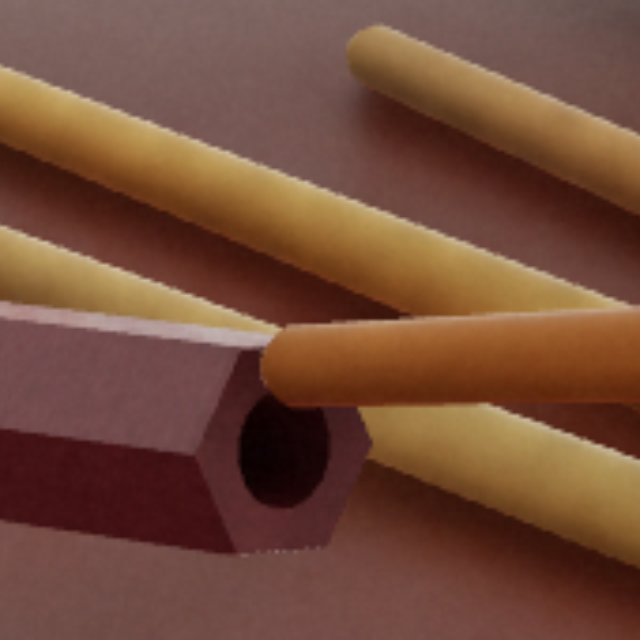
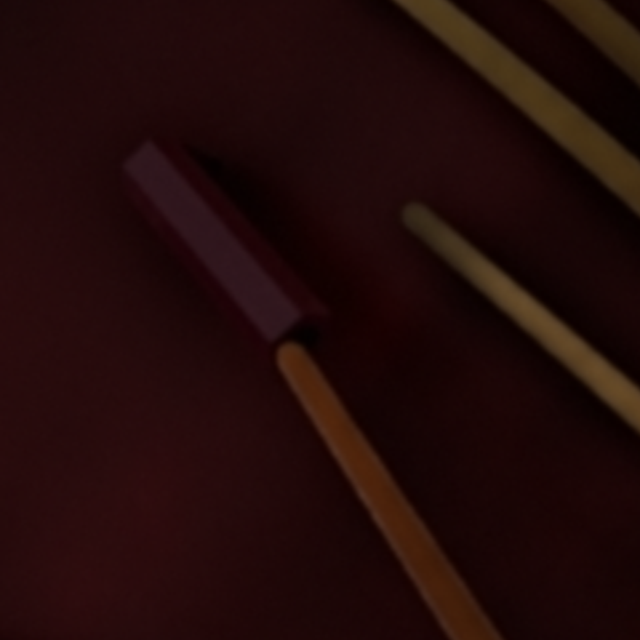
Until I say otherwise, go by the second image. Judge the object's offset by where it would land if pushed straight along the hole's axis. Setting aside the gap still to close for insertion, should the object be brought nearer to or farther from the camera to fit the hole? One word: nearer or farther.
farther
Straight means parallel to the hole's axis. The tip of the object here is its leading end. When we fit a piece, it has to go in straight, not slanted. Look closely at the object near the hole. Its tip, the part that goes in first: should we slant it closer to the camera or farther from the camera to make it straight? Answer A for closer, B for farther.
A
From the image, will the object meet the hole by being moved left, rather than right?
No
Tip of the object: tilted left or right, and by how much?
Right by 6°
